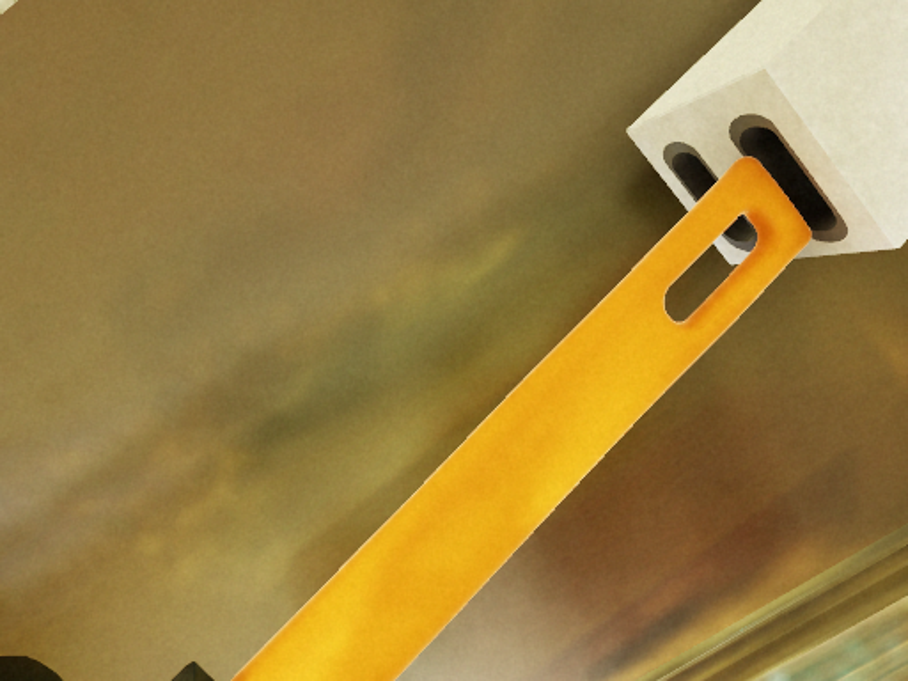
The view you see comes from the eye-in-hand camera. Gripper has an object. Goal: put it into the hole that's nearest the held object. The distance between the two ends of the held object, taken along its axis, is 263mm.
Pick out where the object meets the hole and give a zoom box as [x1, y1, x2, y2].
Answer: [480, 40, 890, 450]
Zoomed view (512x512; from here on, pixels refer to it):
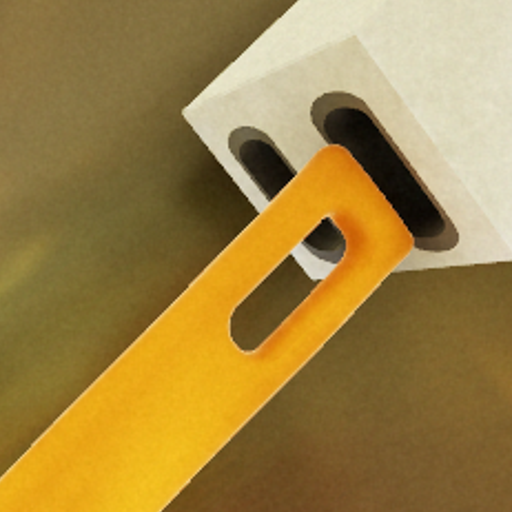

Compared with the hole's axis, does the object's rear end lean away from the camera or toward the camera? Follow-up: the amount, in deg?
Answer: Toward, 0.9 degrees

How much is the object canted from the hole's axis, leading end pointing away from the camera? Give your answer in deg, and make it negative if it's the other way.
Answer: 0.9

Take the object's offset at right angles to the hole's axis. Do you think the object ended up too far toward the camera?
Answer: No

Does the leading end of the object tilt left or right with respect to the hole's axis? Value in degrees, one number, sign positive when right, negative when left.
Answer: -0.9

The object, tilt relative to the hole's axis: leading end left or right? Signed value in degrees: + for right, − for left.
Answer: -0.9
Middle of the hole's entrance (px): (383, 174)
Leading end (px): (374, 191)
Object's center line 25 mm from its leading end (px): (268, 303)
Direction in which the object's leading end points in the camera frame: [0.70, -0.69, 0.19]
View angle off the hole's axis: 56.9 degrees
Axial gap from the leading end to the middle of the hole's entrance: 1 mm
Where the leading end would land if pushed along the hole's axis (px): (378, 187)
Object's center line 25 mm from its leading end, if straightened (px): (265, 302)
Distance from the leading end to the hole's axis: 3 mm
